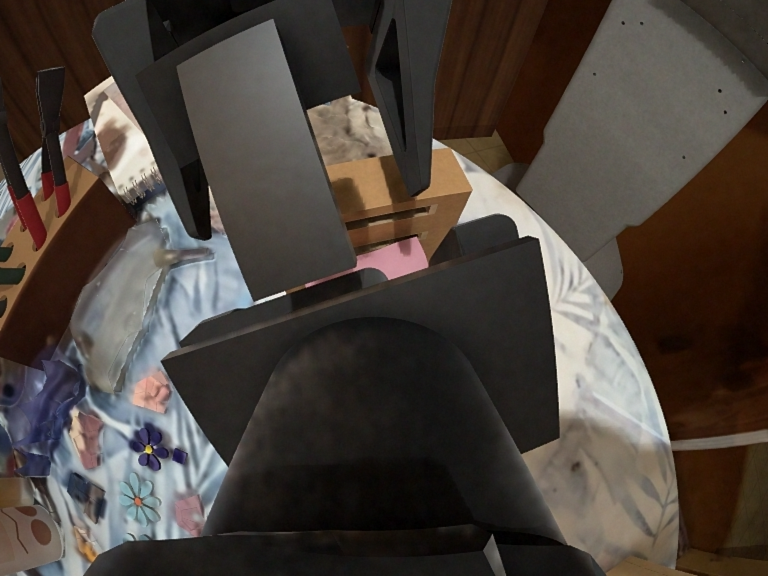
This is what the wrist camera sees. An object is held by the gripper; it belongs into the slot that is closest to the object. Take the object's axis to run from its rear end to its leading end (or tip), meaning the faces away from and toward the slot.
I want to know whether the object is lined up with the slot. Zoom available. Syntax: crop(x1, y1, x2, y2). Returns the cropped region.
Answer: crop(230, 100, 480, 350)
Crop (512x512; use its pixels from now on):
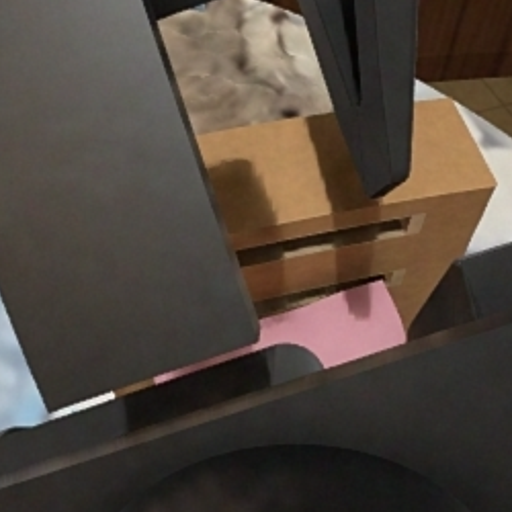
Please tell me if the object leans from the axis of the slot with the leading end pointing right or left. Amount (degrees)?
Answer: 0 degrees
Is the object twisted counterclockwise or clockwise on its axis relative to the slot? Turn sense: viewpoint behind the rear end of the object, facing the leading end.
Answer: Counterclockwise
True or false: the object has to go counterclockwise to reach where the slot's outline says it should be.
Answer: False.
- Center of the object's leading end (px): [264, 319]
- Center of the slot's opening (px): [266, 306]
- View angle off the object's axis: 64 degrees
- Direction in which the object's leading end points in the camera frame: [-0.27, -0.90, 0.34]
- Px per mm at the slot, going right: 3.6
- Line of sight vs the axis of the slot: 63 degrees
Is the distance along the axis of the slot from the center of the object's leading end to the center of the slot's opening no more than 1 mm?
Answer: No
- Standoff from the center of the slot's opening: 4.7 mm
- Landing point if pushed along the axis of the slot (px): [260, 305]
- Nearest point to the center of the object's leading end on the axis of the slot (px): [271, 320]
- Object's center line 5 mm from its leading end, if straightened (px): [269, 335]
